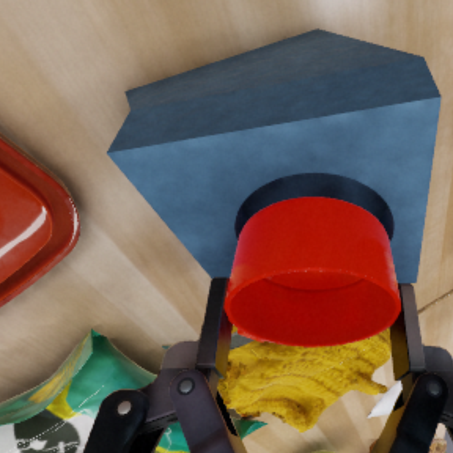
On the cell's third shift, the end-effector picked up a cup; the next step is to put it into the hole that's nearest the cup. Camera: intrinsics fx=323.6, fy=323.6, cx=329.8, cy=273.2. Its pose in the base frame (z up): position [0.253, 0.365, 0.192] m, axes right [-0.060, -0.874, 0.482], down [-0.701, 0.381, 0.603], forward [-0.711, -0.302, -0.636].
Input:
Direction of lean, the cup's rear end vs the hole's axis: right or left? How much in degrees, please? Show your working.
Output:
Leading end at (314, 249)
30 mm back along its center line: (314, 304)
If it were straight, that would be at (315, 304)
The difference has a component of 1.1 px left
At about 2.32 px/mm, that's 1.1 / 2.32 = 0.5 mm
Its rear end leans asin(0.5 / 30) = 1° that way, so its leading end points right
Final answer: 1° left

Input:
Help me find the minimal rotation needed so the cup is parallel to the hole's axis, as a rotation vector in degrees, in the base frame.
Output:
[1, 1, 0]

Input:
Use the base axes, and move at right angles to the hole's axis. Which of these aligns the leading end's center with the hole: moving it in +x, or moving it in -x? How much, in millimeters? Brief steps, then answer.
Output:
Move right ≈ 0.5 mm, along [-0.08, -0.89, 0.44]
Move away from the camera ≈ -4.0 mm, along [-0.98, -0.01, -0.20]
x: 0.5 × -0.08 + -4.0 × -0.98 = 3.9 mm
Final answer: 3.9 mm +x

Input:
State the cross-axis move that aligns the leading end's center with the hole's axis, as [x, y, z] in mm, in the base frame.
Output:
[3.9, -0.4, 1.0]

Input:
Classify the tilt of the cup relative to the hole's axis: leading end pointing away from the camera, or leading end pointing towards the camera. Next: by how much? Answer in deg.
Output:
1° towards

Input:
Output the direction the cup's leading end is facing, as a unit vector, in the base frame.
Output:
[0.20, -0.46, -0.86]

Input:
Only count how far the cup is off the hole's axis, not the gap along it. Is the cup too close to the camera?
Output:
No.
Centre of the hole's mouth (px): (315, 236)
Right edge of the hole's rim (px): (392, 235)
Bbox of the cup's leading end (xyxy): [239, 194, 388, 286]
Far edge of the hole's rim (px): (316, 279)
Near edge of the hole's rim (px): (314, 172)
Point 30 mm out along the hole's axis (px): (316, 290)
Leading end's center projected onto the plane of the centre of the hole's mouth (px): (314, 242)
